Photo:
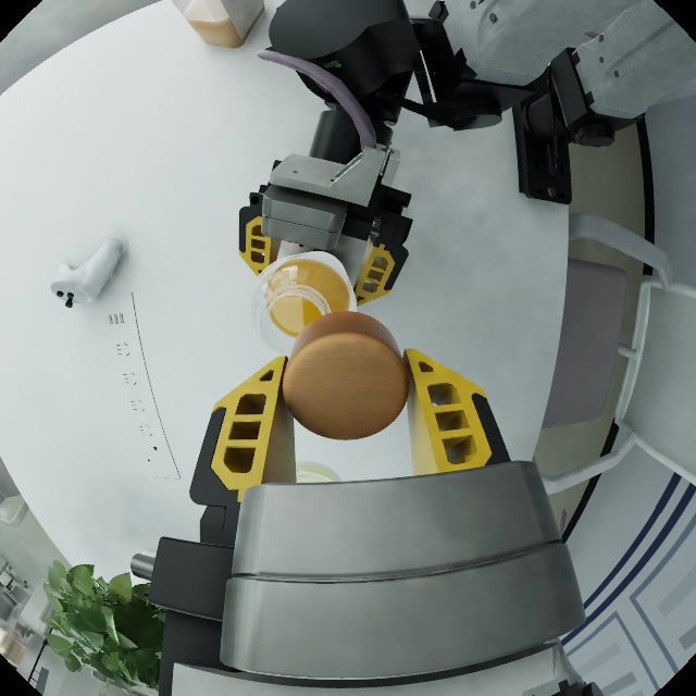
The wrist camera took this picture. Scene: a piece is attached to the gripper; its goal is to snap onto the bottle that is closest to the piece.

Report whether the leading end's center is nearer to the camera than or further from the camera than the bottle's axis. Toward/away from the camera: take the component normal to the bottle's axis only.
Further

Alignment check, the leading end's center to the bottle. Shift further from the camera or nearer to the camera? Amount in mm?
9.1 mm nearer

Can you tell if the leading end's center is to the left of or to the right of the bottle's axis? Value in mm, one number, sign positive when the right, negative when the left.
26.5

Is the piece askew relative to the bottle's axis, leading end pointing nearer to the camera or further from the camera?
Nearer

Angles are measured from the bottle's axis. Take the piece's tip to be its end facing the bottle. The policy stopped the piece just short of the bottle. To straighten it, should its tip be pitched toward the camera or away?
Its tip should be pitched away from the camera.

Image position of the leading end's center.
(345, 361)

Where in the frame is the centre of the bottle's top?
(292, 327)

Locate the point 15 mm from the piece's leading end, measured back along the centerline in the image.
(345, 378)

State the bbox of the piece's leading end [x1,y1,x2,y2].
[291, 309, 399, 405]

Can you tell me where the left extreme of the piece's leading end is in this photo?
(291, 352)

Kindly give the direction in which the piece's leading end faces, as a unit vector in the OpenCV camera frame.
[-0.02, -0.44, 0.90]

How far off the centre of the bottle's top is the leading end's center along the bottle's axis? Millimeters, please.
8.8 mm

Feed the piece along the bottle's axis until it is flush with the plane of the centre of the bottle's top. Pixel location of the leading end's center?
(344, 355)

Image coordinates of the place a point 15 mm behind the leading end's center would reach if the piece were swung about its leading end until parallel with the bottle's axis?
(346, 374)
